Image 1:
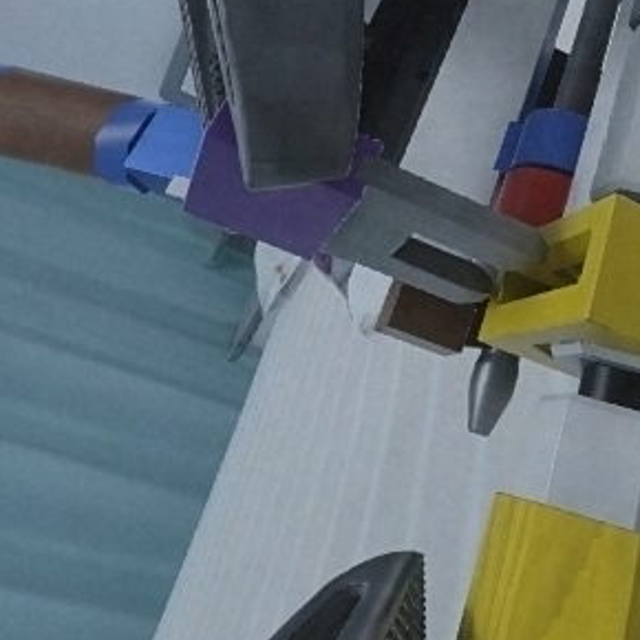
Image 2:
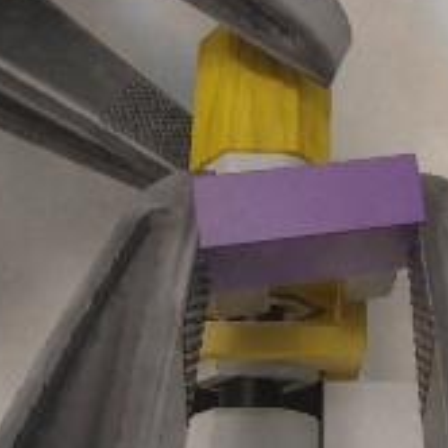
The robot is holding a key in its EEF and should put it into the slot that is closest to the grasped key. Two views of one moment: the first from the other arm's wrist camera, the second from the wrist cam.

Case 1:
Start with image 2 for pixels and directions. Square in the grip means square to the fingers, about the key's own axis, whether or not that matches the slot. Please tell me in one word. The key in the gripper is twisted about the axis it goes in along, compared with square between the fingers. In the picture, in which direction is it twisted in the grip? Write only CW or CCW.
CCW
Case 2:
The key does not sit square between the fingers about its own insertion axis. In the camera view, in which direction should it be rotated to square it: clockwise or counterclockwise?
Clockwise
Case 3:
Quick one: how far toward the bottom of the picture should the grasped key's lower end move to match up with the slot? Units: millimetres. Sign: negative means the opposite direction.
0.3
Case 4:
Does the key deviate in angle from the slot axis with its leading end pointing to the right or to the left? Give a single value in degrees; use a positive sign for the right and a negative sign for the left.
0.0
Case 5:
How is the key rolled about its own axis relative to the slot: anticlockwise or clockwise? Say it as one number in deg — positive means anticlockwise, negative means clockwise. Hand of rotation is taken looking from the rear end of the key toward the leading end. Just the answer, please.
7.9
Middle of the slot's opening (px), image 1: [539, 270]
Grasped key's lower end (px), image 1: [513, 277]
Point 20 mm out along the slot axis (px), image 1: [398, 211]
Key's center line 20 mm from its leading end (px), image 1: [378, 220]
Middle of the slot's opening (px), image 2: [252, 301]
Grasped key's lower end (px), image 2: [302, 299]
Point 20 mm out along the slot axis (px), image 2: [248, 260]
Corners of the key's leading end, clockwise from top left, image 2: [220, 300], [379, 280], [382, 298], [222, 319]
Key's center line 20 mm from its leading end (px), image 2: [305, 259]
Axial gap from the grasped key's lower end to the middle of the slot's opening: 0.8 mm
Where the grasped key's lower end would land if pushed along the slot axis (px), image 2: [302, 301]
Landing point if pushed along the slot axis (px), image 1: [517, 279]
